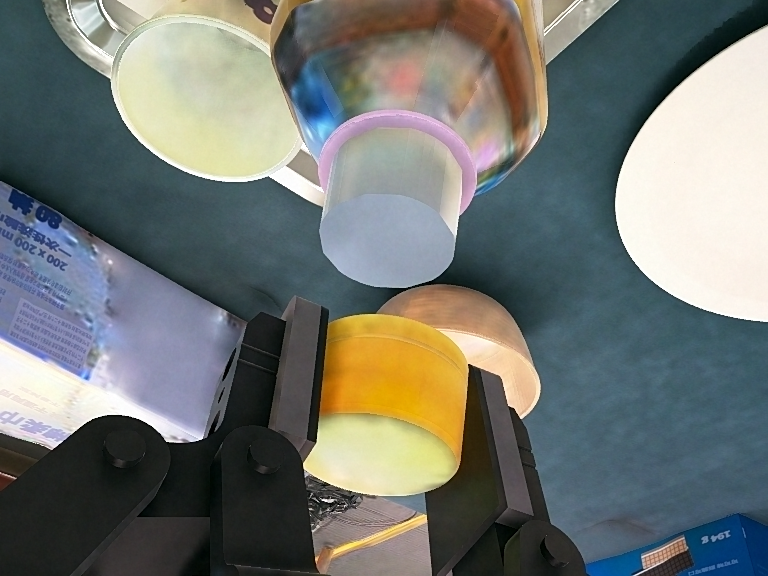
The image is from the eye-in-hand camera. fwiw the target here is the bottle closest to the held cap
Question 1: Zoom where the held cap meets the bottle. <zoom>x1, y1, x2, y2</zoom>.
<zoom>260, 100, 650, 490</zoom>
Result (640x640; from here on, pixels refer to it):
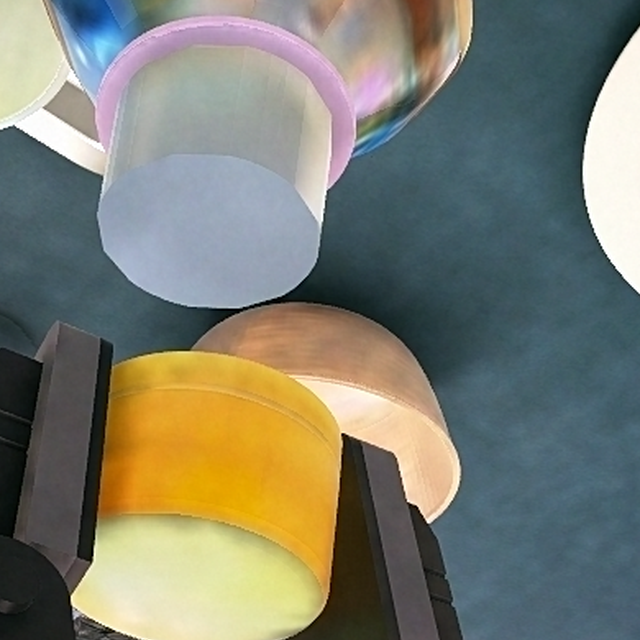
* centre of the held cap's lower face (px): (208, 433)
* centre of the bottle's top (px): (208, 236)
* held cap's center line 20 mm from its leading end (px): (185, 583)
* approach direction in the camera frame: [0.11, -0.76, 0.64]
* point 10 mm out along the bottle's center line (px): (199, 299)
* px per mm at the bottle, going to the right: 8.3
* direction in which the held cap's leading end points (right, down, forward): [0.13, -0.76, 0.64]
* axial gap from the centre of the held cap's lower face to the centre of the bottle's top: 18.0 mm
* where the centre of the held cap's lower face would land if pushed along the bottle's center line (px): (222, 318)

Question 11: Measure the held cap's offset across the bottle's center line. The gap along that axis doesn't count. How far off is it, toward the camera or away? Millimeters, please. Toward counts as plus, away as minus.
-15.0 mm

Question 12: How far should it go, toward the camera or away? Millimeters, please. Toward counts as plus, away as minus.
+15.0 mm
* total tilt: 1°
